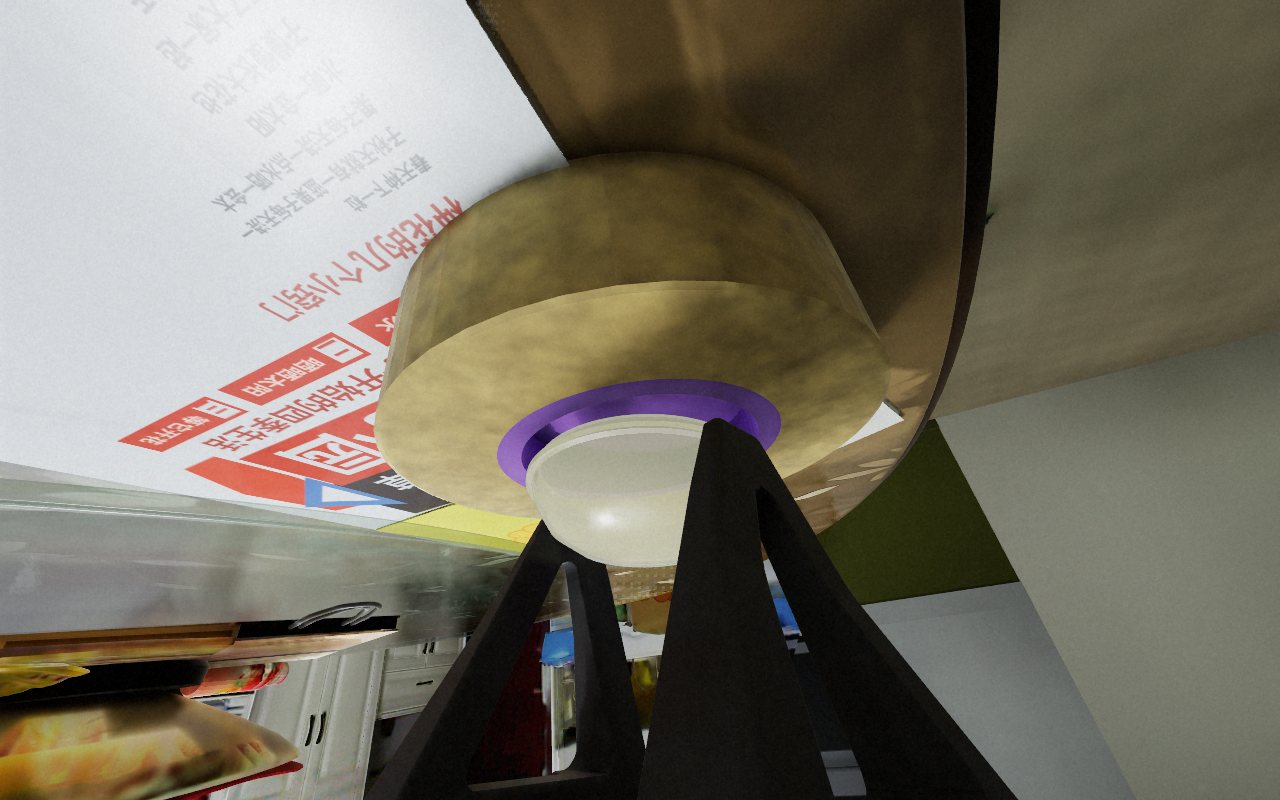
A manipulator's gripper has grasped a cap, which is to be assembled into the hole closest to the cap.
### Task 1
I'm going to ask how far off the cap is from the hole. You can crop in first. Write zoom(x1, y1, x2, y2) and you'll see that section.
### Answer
zoom(450, 200, 910, 660)
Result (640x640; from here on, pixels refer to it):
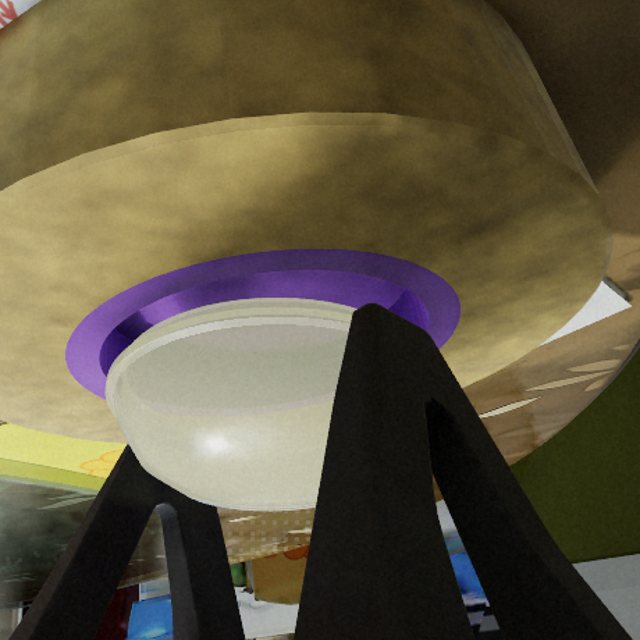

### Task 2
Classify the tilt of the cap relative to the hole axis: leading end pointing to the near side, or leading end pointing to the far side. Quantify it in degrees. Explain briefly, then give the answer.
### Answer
If it were straight, the cap would be seen about 70° from end-on
It's seen about 63° from end-on
Its rear end leans 70 - 63 = 7° to the near side, so its leading end points to the far side
=> 7° to the far side

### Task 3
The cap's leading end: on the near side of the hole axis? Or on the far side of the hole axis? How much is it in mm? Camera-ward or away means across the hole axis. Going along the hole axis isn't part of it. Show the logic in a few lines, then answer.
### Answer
Leading end at [271, 381], hole at [266, 354]
Gap along the axis ≈ 7.4 mm
Pushed straight in, it lands at [266, 344]
Its miss has a component of 9.9 px to the near side
Scale that way ≈ 2.05 px/mm
Offset = 9.9 / 2.05 = 4.8 mm
=> 4.8 mm to the near side

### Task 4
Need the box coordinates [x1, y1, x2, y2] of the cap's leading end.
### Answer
[120, 297, 422, 437]

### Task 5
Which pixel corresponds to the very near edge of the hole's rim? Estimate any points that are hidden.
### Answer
[255, 273]

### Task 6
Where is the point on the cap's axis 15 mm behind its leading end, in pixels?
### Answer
[273, 462]

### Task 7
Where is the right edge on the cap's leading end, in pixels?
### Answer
[420, 374]
